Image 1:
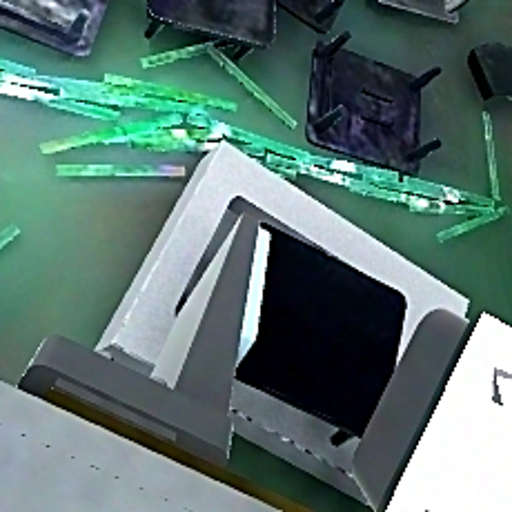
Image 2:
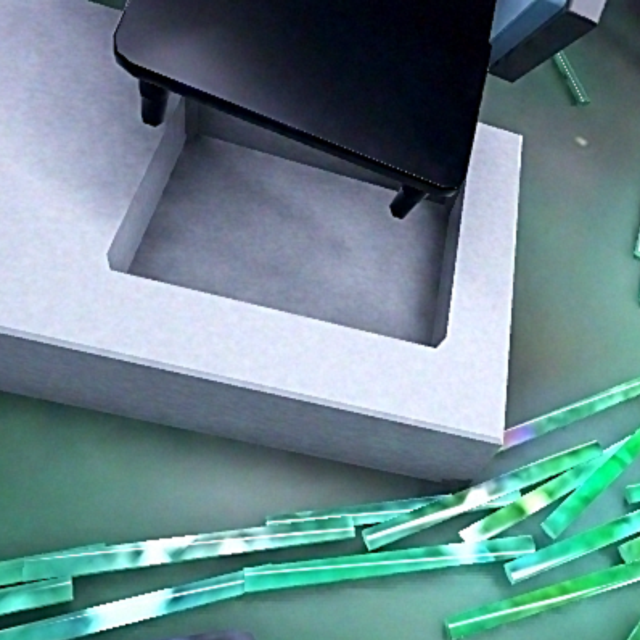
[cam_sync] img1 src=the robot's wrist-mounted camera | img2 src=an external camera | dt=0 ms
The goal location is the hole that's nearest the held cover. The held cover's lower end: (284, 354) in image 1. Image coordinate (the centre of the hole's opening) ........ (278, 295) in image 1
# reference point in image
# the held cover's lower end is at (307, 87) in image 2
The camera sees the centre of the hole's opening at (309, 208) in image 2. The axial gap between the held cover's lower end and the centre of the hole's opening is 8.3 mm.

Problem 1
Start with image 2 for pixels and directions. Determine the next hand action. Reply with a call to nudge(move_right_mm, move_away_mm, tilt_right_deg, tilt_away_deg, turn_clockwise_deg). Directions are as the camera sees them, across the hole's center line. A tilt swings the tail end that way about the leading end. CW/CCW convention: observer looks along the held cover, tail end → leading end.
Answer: nudge(3.2, -16.1, -7, 14, 0)

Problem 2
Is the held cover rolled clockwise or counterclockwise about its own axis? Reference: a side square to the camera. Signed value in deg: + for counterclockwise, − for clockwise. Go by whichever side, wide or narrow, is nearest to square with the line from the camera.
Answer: 2

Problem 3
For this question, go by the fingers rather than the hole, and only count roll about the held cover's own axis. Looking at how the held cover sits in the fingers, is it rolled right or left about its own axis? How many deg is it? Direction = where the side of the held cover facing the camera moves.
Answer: left, 1°
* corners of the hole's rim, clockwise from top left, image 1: (234, 191), (369, 277), (323, 406), (170, 317)
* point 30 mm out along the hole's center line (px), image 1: (335, 269)
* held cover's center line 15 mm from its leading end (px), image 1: (310, 327)
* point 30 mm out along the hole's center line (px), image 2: (341, 33)
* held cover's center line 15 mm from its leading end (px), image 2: (332, 20)
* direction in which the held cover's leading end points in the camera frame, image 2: [-0.40, 0.27, 0.88]
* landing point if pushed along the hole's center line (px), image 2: (300, 129)
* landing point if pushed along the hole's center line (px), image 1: (269, 359)
